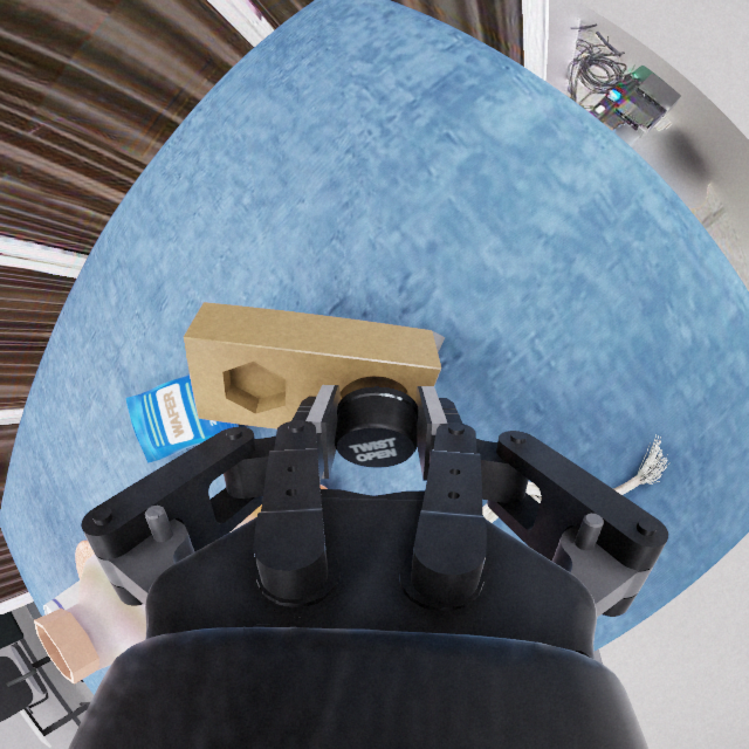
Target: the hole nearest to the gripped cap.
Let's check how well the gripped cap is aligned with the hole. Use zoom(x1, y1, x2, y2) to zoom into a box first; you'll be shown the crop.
zoom(270, 300, 500, 530)
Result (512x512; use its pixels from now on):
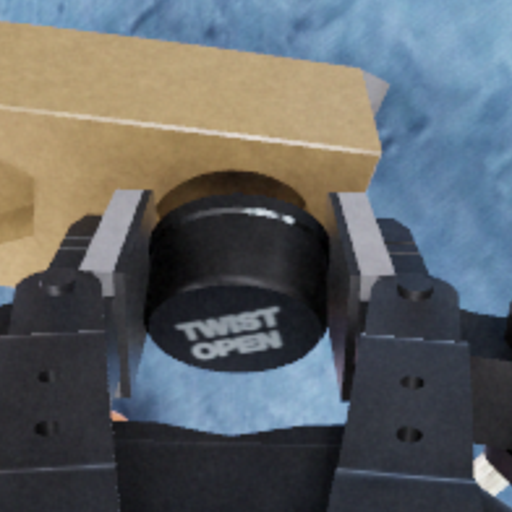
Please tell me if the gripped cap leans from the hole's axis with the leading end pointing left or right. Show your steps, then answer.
Leading end at (240, 252)
10 mm back along its center line: (238, 298)
If it were straight, that would be at (242, 294)
The difference has a component of 3.6 px left
At about 5.82 px/mm, that's 3.6 / 5.82 = 0.6 mm
Its back end leans asin(0.6 / 10) = 3° that way, so its leading end points right
=> right
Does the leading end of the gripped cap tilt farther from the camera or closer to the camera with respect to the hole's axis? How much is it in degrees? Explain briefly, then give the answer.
Leading end at (240, 252)
10 mm back along its center line: (238, 298)
If it were straight, that would be at (242, 294)
The difference has a component of 3.9 px farther from the camera
At about 3.66 px/mm, that's 3.9 / 3.66 = 1.1 mm
Its back end leans asin(1.1 / 10) = 6° that way, so its leading end points closer to the camera
=> 6 degrees closer
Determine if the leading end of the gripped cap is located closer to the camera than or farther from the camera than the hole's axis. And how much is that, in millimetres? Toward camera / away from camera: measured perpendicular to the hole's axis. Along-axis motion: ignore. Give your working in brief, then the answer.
Leading end at (240, 252), hole at (231, 230)
Gap along the axis ≈ 18.8 mm
Pushed straight in, it lands at (236, 181)
Its miss has a component of 48.3 px closer to the camera
Scale that way ≈ 3.54 px/mm
Offset = 48.3 / 3.54 = 13.6 mm
=> 13.6 mm closer
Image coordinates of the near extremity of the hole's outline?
(228, 169)
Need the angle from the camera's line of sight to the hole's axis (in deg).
46
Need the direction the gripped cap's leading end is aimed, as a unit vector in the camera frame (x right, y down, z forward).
[0.03, -0.74, 0.67]
